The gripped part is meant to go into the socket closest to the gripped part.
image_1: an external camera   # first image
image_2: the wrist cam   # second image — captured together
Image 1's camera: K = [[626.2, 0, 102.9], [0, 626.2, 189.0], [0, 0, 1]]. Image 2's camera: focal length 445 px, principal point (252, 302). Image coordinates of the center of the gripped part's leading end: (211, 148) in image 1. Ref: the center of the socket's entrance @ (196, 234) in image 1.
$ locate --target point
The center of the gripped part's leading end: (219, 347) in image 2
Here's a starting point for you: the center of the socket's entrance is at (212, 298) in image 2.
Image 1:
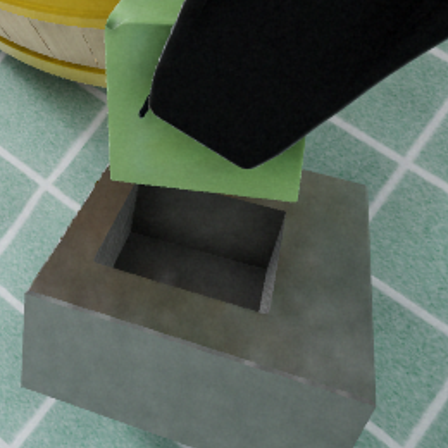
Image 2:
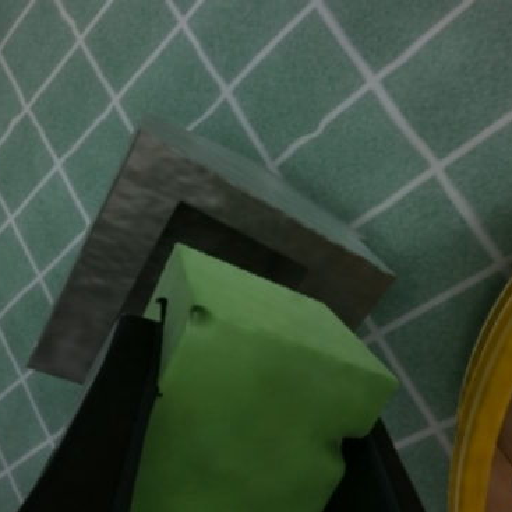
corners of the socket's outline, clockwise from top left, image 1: (140, 172), (286, 211), (270, 315), (91, 261)
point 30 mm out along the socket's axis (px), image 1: (224, 119)
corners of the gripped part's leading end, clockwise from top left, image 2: (175, 240), (326, 303), (255, 433), (107, 394)
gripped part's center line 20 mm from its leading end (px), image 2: (241, 403)
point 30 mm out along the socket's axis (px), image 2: (227, 373)
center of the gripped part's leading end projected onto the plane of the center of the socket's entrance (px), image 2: (208, 293)
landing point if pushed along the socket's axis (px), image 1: (191, 237)

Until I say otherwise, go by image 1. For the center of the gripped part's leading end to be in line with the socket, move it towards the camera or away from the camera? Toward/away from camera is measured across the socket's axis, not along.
away

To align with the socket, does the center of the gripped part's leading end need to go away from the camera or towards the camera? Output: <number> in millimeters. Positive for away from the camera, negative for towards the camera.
1.4

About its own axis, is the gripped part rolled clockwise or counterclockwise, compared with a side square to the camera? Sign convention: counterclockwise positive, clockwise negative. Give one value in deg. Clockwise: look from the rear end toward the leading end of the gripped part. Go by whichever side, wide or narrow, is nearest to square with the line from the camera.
-5.0

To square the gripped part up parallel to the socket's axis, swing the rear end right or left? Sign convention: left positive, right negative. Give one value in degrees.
-8.5

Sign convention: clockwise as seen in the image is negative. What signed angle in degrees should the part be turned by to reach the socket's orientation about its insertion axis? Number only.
-3.6

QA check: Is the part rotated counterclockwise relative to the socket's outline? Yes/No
Yes

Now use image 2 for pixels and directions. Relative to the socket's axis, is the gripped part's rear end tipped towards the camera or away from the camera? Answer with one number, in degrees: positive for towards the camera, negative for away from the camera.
7.1

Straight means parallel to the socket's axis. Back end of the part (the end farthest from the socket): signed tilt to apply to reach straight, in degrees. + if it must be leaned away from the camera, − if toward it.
7.1°
